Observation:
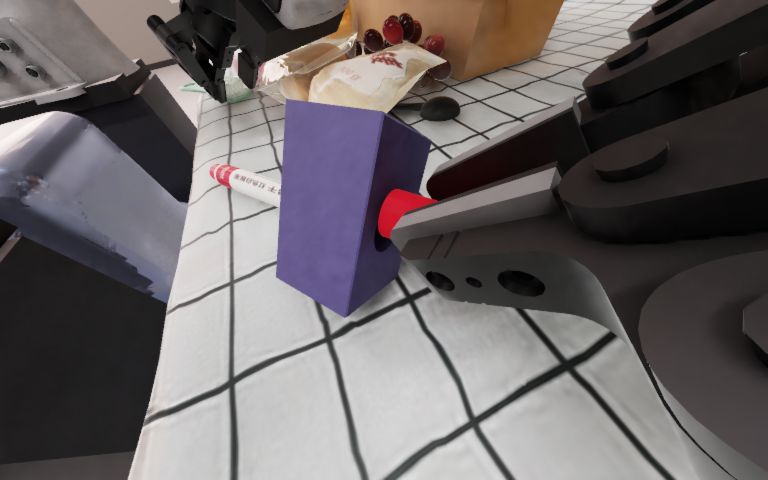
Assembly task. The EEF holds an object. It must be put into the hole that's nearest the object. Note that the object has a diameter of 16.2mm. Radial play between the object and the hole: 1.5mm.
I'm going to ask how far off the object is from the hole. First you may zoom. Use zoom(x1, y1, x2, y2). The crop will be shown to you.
zoom(290, 100, 470, 280)
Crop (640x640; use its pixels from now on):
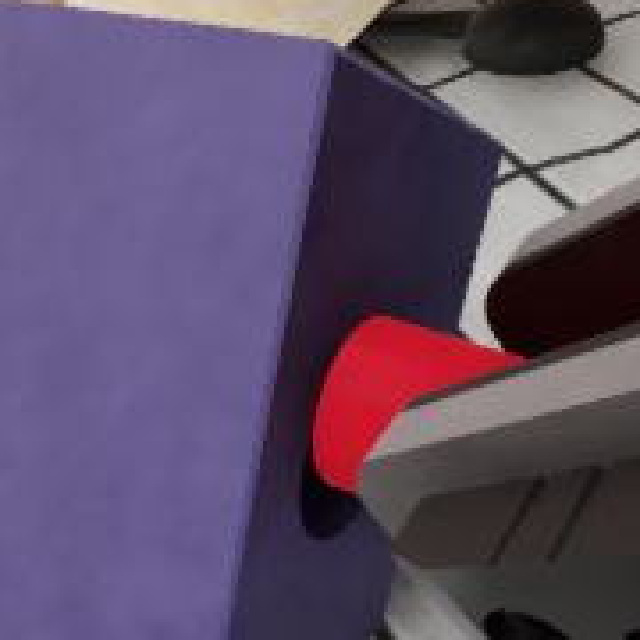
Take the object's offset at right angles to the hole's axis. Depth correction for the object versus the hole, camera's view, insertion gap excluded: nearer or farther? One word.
farther
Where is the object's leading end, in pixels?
(358, 402)
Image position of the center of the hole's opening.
(351, 451)
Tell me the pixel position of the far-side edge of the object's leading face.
(387, 414)
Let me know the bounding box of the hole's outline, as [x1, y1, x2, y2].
[299, 356, 396, 540]
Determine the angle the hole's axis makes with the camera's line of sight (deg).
67
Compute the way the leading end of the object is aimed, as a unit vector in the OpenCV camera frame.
[-0.86, -0.33, 0.39]
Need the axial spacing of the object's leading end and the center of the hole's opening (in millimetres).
1.3
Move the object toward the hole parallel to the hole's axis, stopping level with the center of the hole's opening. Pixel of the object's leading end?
(346, 398)
